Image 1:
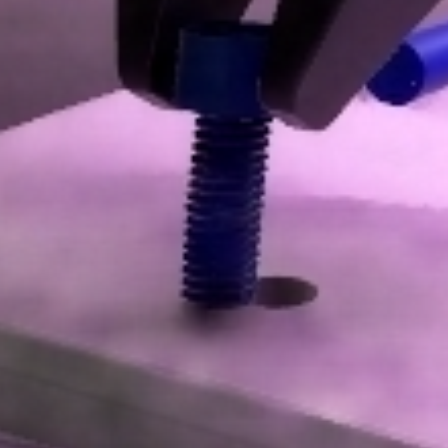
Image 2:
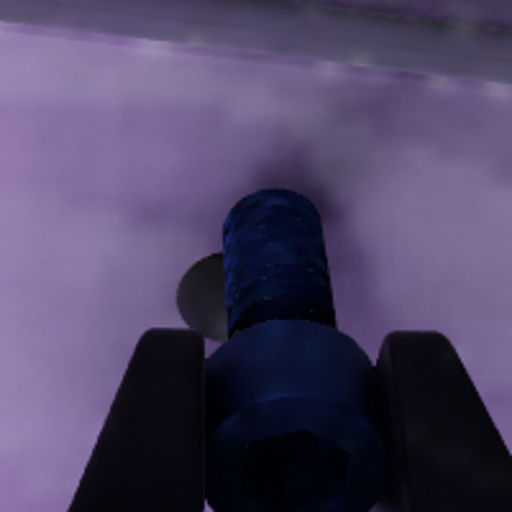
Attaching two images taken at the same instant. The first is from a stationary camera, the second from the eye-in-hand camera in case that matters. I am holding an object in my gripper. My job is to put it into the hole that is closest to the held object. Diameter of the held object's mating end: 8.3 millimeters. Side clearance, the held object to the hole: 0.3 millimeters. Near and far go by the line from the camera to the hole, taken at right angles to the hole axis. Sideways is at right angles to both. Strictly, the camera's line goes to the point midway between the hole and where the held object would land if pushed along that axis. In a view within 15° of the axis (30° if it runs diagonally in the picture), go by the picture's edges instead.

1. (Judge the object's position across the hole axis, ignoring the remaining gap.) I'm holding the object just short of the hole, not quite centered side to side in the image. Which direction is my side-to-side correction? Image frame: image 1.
Rightward.

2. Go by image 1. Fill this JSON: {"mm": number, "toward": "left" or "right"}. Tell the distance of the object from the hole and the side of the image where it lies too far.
{"mm": 6.4, "toward": "left"}

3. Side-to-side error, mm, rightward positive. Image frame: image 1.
-6.4 mm

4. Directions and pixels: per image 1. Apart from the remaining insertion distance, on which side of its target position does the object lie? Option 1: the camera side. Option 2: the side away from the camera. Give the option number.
1

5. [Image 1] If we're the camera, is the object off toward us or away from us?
toward us

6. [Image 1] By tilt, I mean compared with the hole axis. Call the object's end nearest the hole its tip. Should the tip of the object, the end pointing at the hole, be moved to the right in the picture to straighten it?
Yes

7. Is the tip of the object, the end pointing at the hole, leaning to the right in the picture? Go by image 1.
No

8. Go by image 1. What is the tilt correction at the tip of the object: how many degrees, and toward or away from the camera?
4° away from the camera

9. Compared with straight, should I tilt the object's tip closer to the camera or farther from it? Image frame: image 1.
Farther from the camera.

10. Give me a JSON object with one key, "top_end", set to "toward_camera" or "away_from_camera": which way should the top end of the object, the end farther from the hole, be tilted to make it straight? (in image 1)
{"top_end": "toward_camera"}
